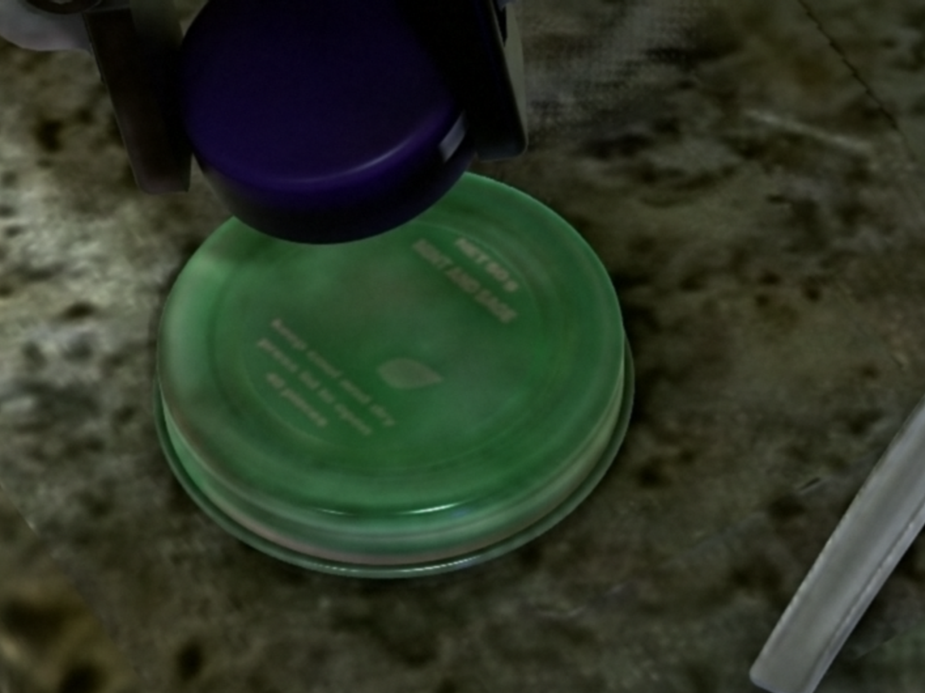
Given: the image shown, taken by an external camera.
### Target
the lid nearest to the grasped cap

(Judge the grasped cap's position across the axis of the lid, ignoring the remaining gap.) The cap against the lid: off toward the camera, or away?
toward the camera
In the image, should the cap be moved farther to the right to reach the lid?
Yes
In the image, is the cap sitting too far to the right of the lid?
No
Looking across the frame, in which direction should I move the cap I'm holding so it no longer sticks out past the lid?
To the right.
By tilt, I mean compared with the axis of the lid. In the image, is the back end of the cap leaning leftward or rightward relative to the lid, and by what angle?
Leftward, 10°
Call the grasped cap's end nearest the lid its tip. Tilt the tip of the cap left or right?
Left
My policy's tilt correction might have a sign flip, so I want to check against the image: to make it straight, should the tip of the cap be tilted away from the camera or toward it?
The tip should be tilted toward the camera.
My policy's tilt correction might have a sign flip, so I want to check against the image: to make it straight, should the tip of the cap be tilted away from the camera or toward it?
The tip should be tilted toward the camera.
